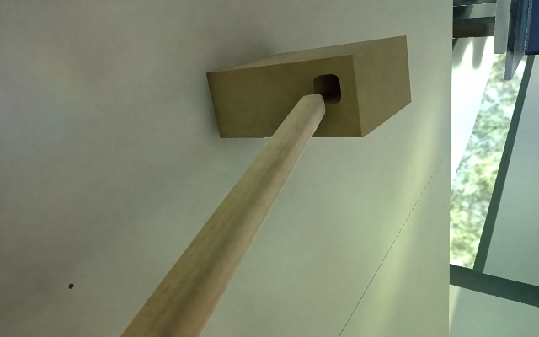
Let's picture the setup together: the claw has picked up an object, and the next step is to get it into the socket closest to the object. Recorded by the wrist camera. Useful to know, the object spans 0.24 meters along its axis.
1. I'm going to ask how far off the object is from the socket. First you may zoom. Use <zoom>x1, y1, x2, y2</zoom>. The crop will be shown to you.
<zoom>250, 40, 380, 170</zoom>
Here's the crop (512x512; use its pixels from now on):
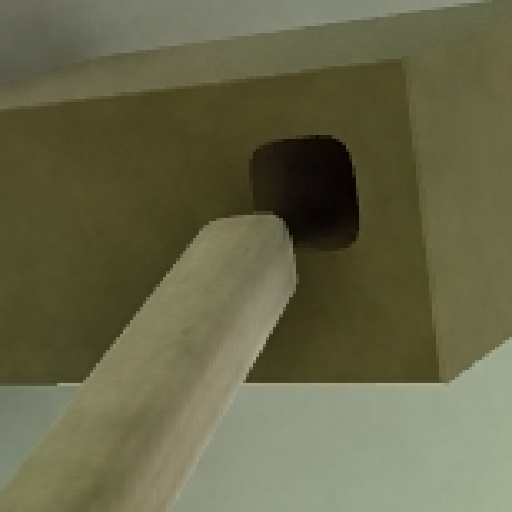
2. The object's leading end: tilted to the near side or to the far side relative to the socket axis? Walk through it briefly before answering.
Leading end at (249, 257)
30 mm back along its center line: (160, 392)
If it were straight, that would be at (39, 360)
The difference has a component of 82.9 px to the near side
At about 11.41 px/mm, that's 82.9 / 11.41 = 7.3 mm
Its tail end leans asin(7.3 / 30) = 14° that way, so its leading end points to the far side
Answer: far side
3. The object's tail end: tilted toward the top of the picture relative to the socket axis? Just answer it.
no
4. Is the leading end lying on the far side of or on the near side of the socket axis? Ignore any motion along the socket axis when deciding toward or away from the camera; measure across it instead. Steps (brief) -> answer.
Leading end at (249, 257), socket at (304, 195)
Gap along the axis ≈ 3.6 mm
Pushed straight in, it lands at (270, 247)
Its miss has a component of 51.9 px to the far side
Scale that way ≈ 10.48 px/mm
Offset = 51.9 / 10.48 = 5.0 mm
Answer: far side
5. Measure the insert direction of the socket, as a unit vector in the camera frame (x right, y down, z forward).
[0.56, -0.35, 0.75]
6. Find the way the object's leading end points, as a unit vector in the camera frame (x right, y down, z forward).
[0.29, -0.43, 0.86]
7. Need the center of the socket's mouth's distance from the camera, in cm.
14.3 cm
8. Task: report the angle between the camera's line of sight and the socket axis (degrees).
30°
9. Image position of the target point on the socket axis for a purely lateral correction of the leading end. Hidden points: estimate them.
(283, 205)
